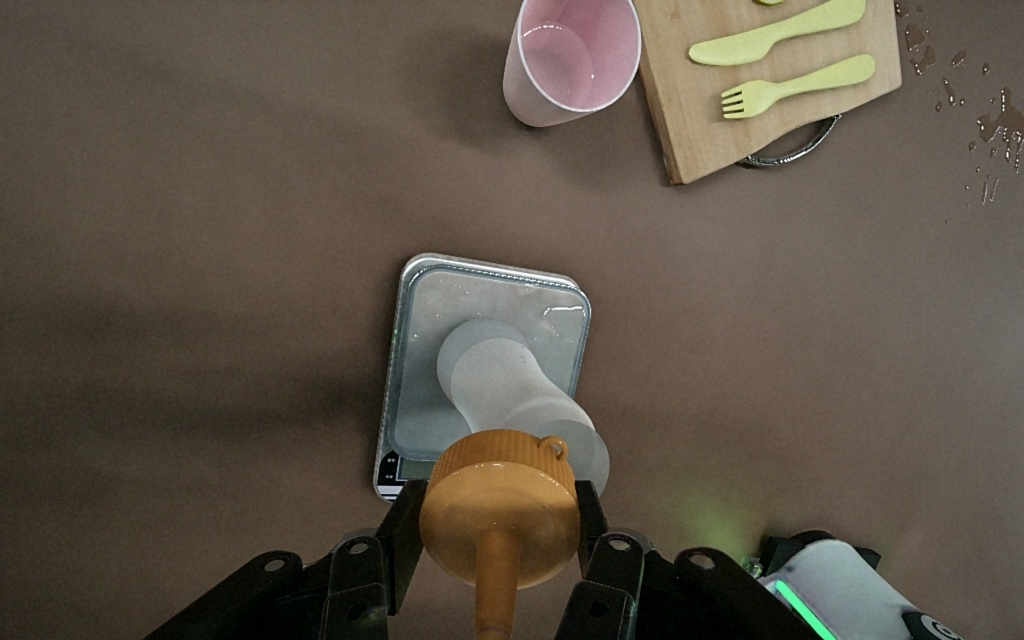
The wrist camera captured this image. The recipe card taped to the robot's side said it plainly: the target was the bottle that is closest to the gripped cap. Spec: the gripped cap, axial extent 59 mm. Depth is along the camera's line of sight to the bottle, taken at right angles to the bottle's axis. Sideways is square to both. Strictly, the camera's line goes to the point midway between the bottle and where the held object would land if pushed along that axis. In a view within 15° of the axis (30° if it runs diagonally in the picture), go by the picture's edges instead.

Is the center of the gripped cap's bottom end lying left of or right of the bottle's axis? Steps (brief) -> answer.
Leading end at (502, 491), bottle at (543, 458)
Gap along the axis ≈ 20.7 mm
Pushed straight on, it lands at (491, 461)
Its miss has a component of 48.5 px left
Scale that way ≈ 2.42 px/mm
Offset = 48.5 / 2.42 = 20.0 mm
Final answer: Left

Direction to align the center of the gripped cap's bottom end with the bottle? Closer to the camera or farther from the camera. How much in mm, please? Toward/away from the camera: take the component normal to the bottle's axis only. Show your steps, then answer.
Leading end at (502, 491), bottle at (543, 458)
Gap along the axis ≈ 20.7 mm
Pushed straight on, it lands at (491, 461)
Its miss has a component of 22.0 px closer to the camera
Scale that way ≈ 2.08 px/mm
Offset = 22.0 / 2.08 = 10.6 mm
Final answer: 10.6 mm farther
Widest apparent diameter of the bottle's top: 118 px
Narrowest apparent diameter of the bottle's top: 100 px
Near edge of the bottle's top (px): (520, 410)
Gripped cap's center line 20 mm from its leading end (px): (499, 536)
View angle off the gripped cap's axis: 41 degrees
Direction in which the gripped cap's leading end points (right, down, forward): [0.02, -0.32, 0.95]
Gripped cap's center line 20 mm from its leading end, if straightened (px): (516, 529)
